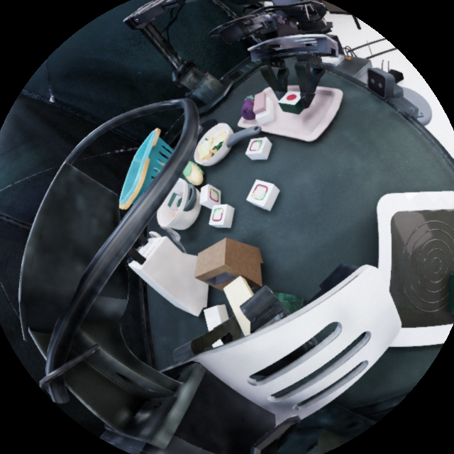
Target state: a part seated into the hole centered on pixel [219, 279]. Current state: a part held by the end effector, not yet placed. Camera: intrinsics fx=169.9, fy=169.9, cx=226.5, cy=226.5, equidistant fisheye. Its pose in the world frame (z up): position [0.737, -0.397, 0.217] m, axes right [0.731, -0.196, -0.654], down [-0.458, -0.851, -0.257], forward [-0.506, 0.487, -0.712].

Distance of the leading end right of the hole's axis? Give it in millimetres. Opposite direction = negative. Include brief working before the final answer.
Leading end at x=233, y=283, hole at x=219, y=279
Gap along the axis ≈ 7.8 mm
Pushed straight in, it lands at x=234, y=277
Its miss has a component of 14.1 px right
Scale that way ≈ 0.85 px/mm
Offset = 14.1 / 0.85 = 16.6 mm
=> +16.6

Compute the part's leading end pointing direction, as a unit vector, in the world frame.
[-0.39, 0.90, -0.18]

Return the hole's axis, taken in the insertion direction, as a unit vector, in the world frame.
[0.00, 0.94, -0.35]

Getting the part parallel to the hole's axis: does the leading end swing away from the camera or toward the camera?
toward

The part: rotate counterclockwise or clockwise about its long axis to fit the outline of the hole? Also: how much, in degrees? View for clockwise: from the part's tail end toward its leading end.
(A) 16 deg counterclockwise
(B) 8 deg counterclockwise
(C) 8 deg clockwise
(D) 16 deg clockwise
B

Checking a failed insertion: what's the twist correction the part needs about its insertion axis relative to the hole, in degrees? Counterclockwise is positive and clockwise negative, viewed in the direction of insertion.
8°

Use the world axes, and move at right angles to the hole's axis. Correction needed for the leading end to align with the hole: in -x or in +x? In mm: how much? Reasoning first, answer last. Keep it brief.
Move right ≈ -16.5 mm, along [0.72, -0.24, -0.66]
Move away from the camera ≈ 6.5 mm, along [-0.70, -0.25, -0.67]
x: -16.5 × 0.72 + 6.5 × -0.7 = -16.4 mm
=> 16.4 mm -x

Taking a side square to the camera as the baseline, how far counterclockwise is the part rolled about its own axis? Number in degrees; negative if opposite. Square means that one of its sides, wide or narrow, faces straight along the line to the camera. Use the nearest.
+20

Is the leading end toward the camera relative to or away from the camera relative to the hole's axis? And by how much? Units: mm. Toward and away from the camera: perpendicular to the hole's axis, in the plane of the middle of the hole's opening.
Unclear from this view: somewhere between 15.0 mm toward and 4.0 mm toward. A closer look or another angle would help.

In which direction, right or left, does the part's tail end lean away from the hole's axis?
right

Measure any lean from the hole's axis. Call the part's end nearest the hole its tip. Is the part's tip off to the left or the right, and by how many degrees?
The left, 22°
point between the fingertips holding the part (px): x=246, y=309
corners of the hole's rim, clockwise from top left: x=207, y=280, x=224, y=273, x=233, y=277, x=215, y=284
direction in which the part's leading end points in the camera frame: [-0.34, -0.54, 0.77]
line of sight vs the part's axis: 58 deg
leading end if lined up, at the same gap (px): x=219, y=285
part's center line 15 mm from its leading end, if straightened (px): x=233, y=295
